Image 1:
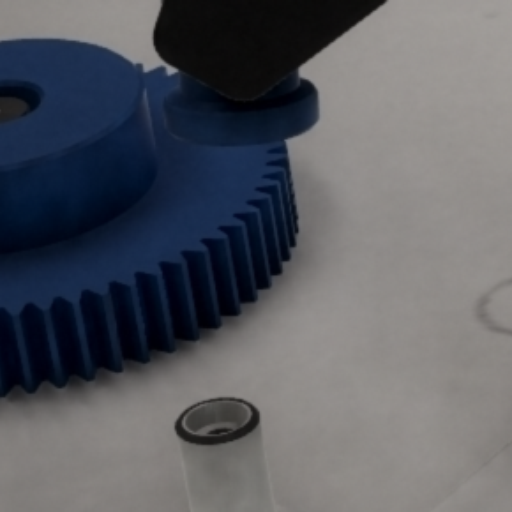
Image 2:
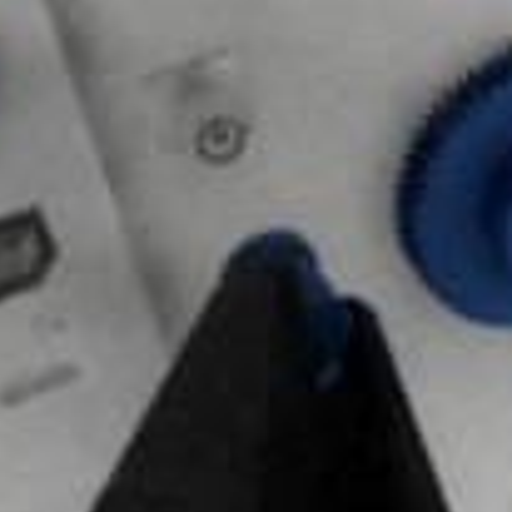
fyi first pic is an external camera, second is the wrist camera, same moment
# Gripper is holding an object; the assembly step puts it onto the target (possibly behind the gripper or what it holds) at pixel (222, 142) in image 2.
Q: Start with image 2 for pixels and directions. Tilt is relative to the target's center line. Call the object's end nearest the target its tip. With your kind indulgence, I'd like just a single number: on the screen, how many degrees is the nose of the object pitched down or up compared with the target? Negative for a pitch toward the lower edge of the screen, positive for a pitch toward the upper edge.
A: +10°

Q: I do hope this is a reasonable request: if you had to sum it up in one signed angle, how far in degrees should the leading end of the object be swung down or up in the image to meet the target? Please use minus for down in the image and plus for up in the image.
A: -10°

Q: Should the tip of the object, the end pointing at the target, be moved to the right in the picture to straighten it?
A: Yes

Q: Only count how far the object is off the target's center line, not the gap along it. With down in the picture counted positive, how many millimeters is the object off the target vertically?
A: 7.7 mm

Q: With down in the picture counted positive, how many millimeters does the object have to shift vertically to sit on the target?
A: -7.7 mm
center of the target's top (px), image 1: x=216, y=417
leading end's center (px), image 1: x=242, y=126
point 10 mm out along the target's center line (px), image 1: x=200, y=329
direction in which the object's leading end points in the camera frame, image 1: [0.03, 0.93, 0.36]
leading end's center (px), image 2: x=265, y=268
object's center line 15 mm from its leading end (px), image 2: x=307, y=337
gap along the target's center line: 29.2 mm
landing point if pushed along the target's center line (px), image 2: x=214, y=184
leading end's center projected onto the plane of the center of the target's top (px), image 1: x=287, y=390
